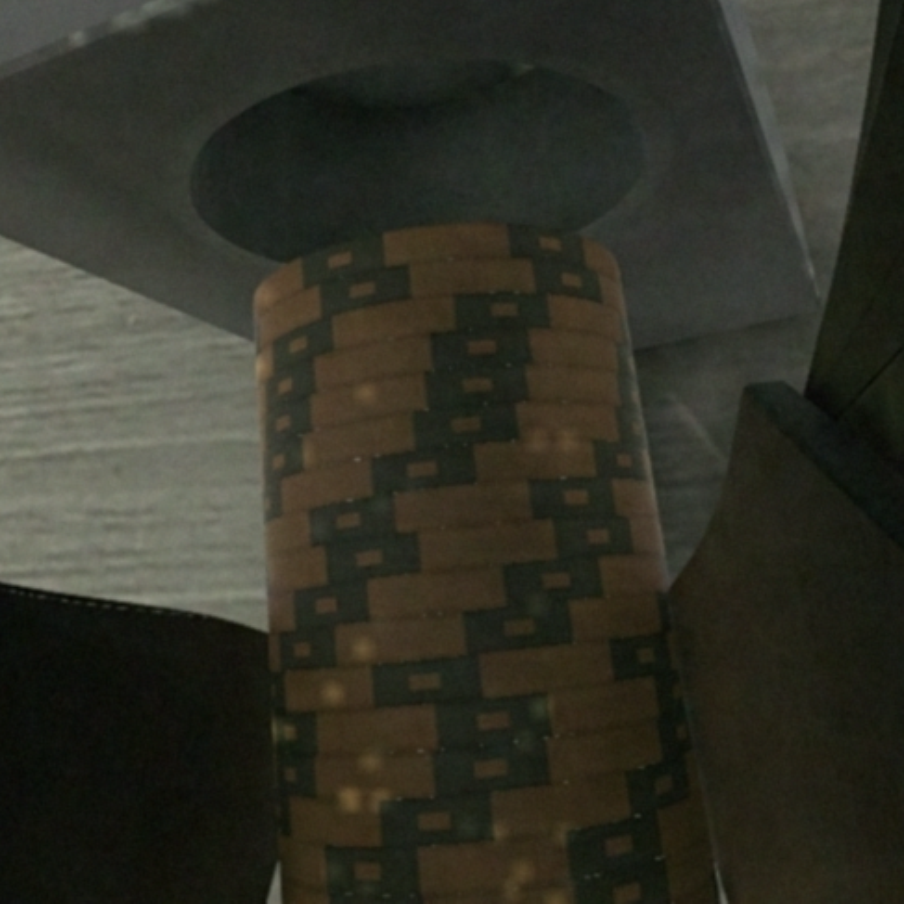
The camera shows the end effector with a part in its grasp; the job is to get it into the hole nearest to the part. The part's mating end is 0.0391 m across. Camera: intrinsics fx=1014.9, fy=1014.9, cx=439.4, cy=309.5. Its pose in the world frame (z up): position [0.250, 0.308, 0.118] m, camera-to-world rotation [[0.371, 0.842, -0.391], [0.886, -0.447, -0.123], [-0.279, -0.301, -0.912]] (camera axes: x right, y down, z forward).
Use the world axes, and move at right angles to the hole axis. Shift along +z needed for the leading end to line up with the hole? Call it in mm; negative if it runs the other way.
15

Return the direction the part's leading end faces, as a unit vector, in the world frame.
[-0.95, 0.30, 0.04]

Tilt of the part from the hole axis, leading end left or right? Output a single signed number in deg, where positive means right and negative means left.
-0.1

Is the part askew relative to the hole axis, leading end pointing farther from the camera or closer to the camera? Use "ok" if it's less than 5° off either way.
ok

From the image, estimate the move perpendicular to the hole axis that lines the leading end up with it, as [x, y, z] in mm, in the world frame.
[1.0, 3.3, 15.5]

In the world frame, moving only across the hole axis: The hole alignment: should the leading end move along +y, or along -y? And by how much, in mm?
+y, 3 mm

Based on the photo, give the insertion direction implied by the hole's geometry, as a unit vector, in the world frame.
[-0.96, 0.29, 0.00]

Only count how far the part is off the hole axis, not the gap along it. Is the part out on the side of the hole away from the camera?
Yes

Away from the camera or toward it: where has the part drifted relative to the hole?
Away from it
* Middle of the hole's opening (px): (420,188)
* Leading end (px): (436,293)
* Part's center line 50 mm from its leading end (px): (487,798)
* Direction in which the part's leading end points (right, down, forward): [-0.10, -0.95, 0.30]
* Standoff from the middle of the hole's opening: 5 mm
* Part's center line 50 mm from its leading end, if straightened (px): (487,802)
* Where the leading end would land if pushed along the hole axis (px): (432,252)
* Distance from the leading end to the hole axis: 16 mm
